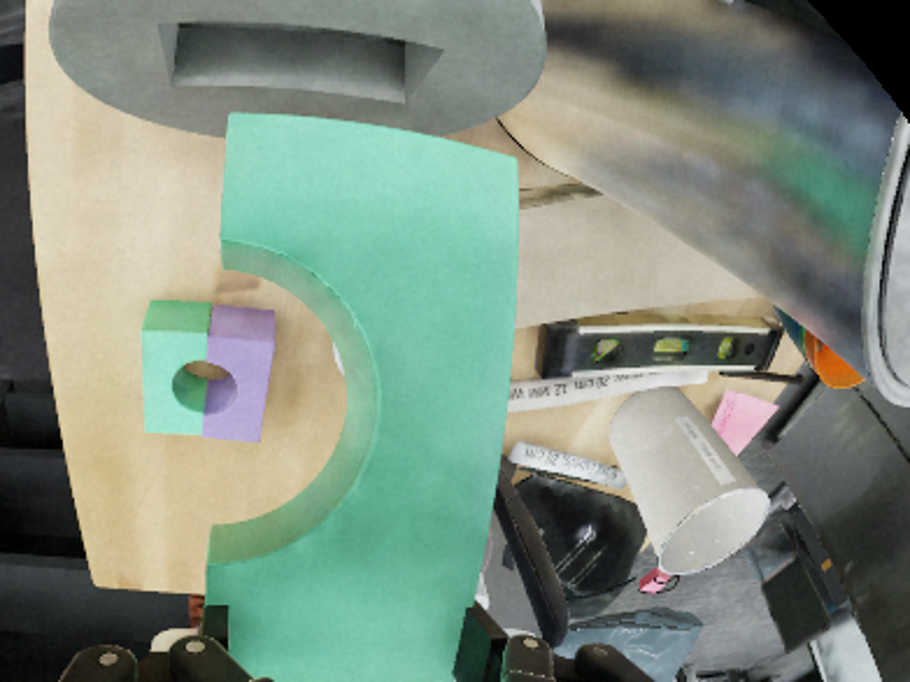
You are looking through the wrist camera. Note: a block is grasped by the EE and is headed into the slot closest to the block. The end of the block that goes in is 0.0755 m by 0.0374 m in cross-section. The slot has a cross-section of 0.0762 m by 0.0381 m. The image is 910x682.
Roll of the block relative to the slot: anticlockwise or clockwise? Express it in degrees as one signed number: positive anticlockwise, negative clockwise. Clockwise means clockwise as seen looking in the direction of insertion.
0
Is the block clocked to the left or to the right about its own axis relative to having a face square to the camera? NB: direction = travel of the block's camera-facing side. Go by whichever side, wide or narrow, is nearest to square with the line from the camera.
right
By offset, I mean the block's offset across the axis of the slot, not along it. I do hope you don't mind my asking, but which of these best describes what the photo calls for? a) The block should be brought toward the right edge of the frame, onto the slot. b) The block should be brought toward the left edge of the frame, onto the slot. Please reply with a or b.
b
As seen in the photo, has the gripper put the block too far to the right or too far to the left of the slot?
It has put it too far to the right.
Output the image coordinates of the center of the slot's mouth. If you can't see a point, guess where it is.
(296, 59)
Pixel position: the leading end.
(365, 151)
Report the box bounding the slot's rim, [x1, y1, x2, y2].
[154, 23, 445, 104]
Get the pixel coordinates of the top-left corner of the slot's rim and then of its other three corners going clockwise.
(154, 23), (445, 49), (406, 104), (171, 85)
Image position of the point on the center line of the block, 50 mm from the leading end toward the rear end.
(357, 317)
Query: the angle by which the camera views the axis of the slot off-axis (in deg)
56°
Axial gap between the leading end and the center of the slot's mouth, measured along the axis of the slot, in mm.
31.2 mm
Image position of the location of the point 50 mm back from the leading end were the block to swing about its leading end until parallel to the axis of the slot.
(357, 317)
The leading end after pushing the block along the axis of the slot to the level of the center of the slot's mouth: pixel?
(366, 65)
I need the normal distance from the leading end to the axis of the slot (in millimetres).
20.2 mm
